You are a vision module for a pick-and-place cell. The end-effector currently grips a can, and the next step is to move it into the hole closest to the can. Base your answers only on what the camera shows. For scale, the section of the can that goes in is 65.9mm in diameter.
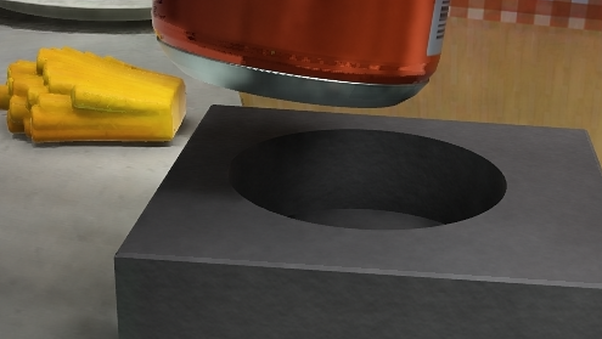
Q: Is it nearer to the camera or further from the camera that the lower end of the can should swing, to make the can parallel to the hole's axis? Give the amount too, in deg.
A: 8° further
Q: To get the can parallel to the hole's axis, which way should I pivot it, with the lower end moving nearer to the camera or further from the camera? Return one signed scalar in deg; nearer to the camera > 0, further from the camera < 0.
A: -8
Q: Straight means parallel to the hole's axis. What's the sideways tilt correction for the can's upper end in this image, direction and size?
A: Left, 6°
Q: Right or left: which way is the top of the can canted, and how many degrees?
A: Right, 6 degrees
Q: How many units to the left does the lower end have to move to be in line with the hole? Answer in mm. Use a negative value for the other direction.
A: -18.7
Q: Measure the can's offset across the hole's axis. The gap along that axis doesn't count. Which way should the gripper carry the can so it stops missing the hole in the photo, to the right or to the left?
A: It should carry it to the right.
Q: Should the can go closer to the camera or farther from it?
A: Farther
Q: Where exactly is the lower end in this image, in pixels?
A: [292, 83]
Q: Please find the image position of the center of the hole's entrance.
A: [368, 173]
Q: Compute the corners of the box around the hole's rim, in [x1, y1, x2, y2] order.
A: [227, 129, 506, 229]
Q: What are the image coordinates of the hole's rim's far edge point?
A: [365, 129]
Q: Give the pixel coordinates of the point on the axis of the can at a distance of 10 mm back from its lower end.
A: [297, 40]
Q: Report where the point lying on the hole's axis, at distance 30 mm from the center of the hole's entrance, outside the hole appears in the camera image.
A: [373, 53]
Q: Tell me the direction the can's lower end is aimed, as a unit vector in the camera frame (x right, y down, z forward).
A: [-0.17, 0.94, 0.29]
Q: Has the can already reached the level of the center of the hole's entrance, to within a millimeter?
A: no
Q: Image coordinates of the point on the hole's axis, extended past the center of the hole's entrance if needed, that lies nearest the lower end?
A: [372, 84]
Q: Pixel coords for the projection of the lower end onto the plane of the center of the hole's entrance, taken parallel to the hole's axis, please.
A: [290, 174]
